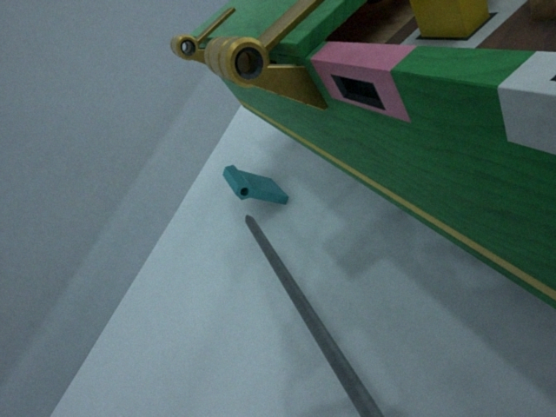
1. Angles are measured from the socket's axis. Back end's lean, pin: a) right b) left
b
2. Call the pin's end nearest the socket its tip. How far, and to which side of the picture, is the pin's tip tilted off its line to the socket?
2° to the right
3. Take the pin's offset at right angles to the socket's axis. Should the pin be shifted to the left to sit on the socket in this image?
No
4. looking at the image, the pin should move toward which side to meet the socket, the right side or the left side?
the right side
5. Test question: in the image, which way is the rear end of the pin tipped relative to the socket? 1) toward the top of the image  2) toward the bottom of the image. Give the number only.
1
